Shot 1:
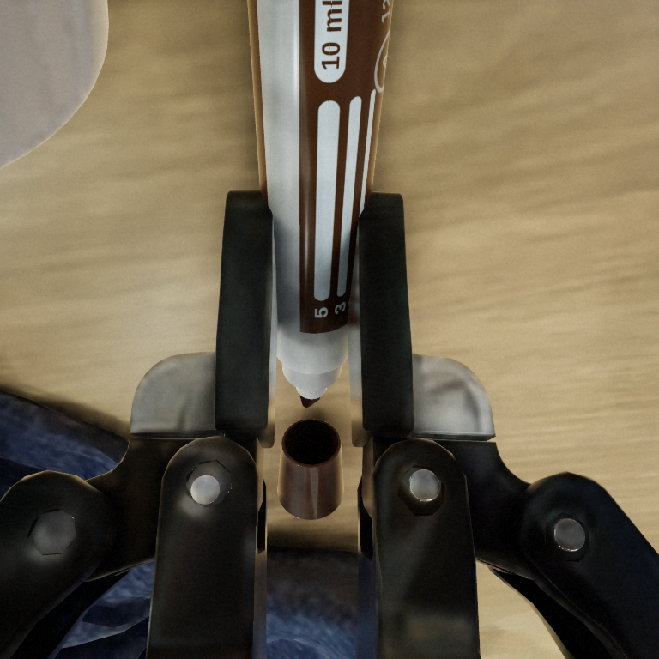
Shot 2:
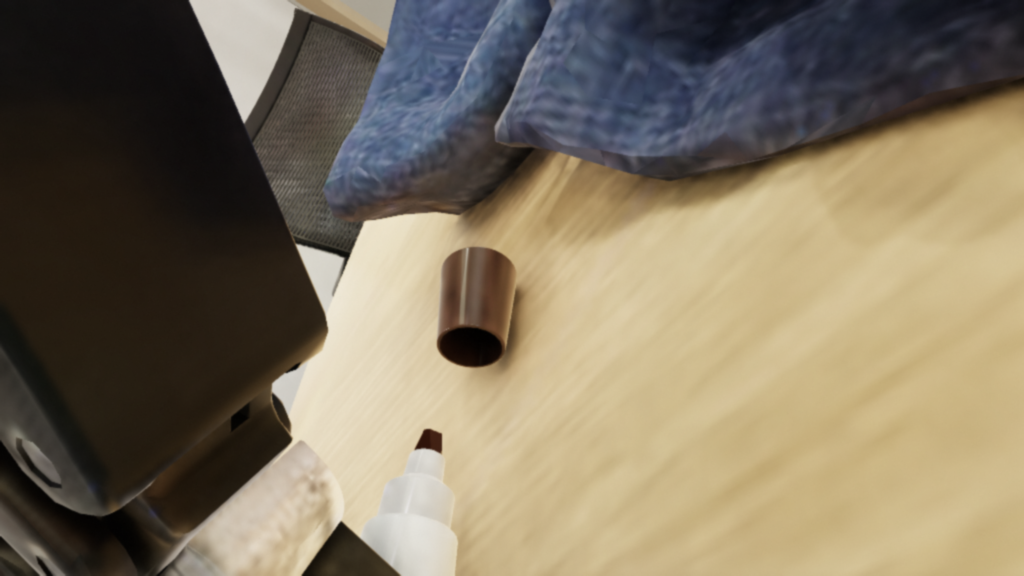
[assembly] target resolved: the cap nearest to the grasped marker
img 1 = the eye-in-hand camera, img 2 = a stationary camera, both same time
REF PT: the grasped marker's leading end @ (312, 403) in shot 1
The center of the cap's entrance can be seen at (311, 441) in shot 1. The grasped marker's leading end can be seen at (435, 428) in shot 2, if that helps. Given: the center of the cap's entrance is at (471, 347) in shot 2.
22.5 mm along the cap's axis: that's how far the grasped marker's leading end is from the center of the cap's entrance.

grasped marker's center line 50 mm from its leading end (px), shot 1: (317, 224)
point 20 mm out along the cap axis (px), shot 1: (311, 391)
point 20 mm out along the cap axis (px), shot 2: (462, 427)
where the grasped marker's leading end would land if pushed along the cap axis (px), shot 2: (448, 337)
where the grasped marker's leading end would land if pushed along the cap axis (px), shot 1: (311, 460)
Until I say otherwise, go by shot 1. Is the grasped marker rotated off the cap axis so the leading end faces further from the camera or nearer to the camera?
further
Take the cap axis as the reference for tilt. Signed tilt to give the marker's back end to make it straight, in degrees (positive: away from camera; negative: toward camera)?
+3°
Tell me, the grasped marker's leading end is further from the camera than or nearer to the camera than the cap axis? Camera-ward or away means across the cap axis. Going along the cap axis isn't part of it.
nearer
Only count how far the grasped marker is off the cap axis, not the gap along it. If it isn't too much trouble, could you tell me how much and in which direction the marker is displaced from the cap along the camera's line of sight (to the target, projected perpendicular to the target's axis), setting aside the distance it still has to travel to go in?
6 mm toward the camera
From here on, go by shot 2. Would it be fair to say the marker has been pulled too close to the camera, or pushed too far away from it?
pulled
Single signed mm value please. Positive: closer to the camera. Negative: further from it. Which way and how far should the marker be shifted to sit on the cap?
-2
